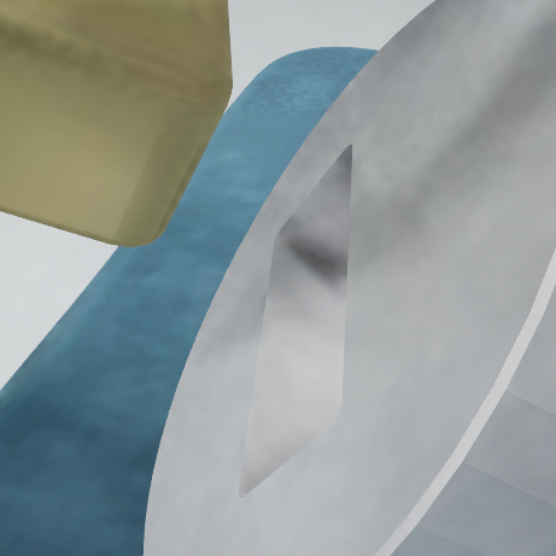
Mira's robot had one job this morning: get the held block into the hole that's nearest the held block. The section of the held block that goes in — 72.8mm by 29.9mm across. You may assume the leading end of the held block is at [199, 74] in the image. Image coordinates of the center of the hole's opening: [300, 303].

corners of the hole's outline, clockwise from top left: [352, 139], [341, 417], [236, 502], [275, 235]
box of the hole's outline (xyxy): [236, 139, 352, 502]
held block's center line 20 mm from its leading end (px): [91, 32]
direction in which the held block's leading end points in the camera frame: [0.93, 0.27, 0.26]
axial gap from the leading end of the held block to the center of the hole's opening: 36 mm
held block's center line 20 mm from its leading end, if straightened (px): [97, 16]
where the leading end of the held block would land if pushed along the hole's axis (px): [366, 169]
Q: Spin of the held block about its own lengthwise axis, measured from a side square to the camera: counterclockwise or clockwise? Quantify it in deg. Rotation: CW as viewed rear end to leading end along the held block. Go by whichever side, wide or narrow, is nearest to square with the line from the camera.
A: 27° clockwise
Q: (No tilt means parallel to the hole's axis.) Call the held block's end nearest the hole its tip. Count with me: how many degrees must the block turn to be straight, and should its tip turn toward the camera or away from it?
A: 4 degrees, toward the camera.
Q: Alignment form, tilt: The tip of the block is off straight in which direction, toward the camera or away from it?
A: The tip is off straight by 4° away from the camera.
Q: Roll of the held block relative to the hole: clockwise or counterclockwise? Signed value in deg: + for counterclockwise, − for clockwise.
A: 3
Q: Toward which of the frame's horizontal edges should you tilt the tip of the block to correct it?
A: Toward the bottom edge
